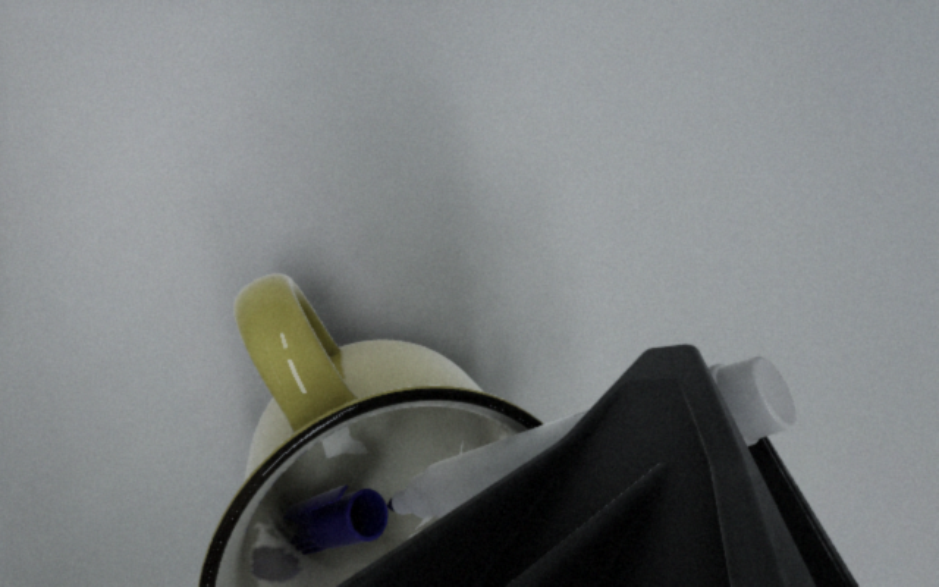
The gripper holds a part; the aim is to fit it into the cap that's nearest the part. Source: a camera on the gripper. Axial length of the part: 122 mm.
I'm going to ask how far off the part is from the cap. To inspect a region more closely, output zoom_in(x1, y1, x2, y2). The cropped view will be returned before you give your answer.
zoom_in(310, 437, 460, 587)
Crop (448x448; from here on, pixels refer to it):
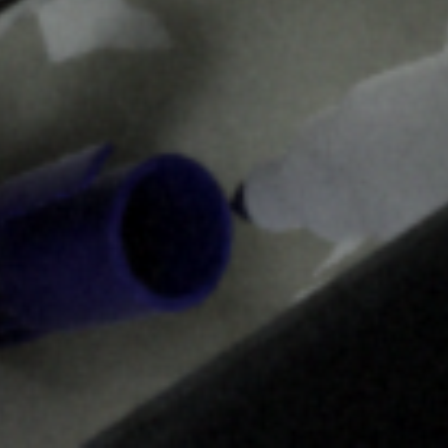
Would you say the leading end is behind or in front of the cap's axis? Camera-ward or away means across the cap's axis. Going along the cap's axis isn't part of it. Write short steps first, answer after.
Leading end at [235, 205], cap at [174, 230]
Gap along the axis ≈ 5.5 mm
Pushed straight in, it lands at [205, 213]
Its miss has a component of 33.8 px away from the viewer
Scale that way ≈ 7.83 px/mm
Offset = 33.8 / 7.83 = 4.3 mm
So: behind
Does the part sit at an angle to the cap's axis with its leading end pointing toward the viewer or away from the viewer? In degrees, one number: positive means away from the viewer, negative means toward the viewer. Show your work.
If it were straight, the part would be seen about 37° from end-on
It's seen about 32° from end-on
Its rear end leans 37 - 32 = 5° toward the viewer, so its leading end points away from the viewer
So: 5
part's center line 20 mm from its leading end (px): [342, 173]
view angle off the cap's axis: 35°
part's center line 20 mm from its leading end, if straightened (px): [355, 171]
